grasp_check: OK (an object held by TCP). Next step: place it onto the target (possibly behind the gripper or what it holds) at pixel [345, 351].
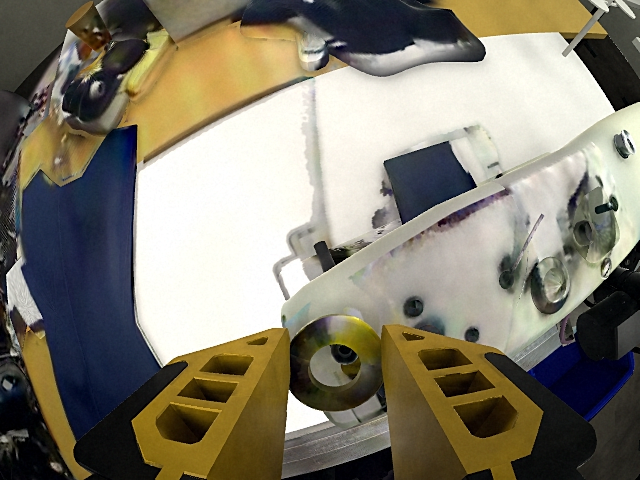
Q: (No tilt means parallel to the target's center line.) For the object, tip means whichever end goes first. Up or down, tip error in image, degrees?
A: Up 5°

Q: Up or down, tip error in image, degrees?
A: Up 5°

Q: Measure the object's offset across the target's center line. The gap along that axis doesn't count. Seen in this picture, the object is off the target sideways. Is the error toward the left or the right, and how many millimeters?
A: Toward the left, 4.2 mm

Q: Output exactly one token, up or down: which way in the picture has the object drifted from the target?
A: down

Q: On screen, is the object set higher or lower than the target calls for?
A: lower

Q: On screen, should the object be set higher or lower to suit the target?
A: higher
